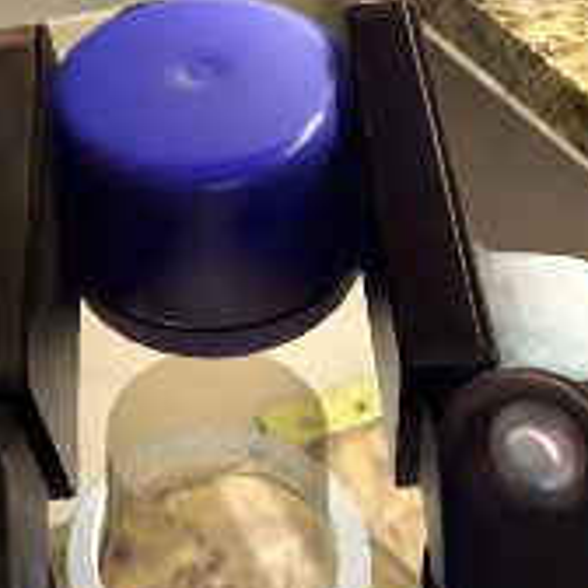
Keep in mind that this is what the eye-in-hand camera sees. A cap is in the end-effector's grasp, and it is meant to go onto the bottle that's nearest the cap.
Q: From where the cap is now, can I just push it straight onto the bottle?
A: No. Tilt the cap's back end 4° right and 6° away from the camera, pivoting on its bottom. Move the cap 5.7 mm toward the camera. Then slide it straight on.

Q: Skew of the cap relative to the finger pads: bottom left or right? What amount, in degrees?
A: 1° left

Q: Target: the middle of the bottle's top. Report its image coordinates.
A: [216, 426]

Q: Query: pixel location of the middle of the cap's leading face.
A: [215, 244]

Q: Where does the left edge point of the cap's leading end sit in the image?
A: [69, 250]

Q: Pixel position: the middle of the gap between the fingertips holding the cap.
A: [202, 66]

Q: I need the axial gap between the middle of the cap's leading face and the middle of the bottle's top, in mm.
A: 19.1

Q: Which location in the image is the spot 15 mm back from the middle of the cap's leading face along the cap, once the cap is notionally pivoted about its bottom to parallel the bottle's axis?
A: [214, 118]

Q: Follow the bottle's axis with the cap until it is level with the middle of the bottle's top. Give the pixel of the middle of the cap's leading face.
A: [216, 385]

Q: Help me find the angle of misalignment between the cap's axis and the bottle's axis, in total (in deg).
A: 7

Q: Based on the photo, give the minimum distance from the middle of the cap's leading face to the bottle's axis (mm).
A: 5.7
